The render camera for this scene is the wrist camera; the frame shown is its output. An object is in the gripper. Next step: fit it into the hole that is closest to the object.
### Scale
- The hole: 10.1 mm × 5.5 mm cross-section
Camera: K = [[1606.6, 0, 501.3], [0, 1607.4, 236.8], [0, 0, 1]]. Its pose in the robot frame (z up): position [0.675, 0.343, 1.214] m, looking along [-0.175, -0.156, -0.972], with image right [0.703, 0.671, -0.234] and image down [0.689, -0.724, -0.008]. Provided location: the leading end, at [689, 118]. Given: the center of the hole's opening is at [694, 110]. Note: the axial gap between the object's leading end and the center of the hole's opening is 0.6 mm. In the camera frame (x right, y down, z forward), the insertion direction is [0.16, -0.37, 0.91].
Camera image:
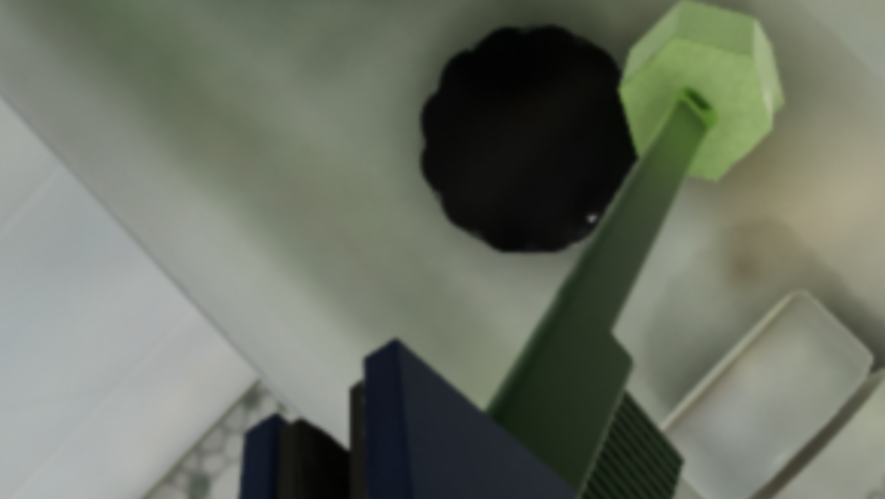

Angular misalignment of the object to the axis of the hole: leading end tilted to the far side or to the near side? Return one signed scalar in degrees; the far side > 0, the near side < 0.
5

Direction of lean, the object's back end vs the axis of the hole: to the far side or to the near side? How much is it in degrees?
near side, 5°

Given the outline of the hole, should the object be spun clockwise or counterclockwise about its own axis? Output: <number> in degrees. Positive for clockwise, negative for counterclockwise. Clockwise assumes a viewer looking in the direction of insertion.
-5

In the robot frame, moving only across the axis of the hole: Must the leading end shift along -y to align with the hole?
no

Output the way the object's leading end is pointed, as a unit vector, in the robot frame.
[-0.20, 0.20, -0.96]

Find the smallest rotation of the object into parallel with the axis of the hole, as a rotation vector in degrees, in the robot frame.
[2, 6, 1]

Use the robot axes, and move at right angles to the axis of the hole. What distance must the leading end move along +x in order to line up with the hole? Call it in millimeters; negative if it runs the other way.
-0.1

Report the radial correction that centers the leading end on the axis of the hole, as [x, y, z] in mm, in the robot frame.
[-0.1, 1.9, 0.5]

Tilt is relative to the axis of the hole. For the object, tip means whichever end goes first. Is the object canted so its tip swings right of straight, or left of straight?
Right

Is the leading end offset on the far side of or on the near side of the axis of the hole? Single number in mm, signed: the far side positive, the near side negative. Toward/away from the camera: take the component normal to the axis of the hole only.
1.7

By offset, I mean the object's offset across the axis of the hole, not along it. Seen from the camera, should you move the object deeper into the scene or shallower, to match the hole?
Shallower
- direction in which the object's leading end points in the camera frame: [0.22, -0.28, 0.93]
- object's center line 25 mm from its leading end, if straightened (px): [682, 159]
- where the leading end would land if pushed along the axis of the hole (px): [689, 117]
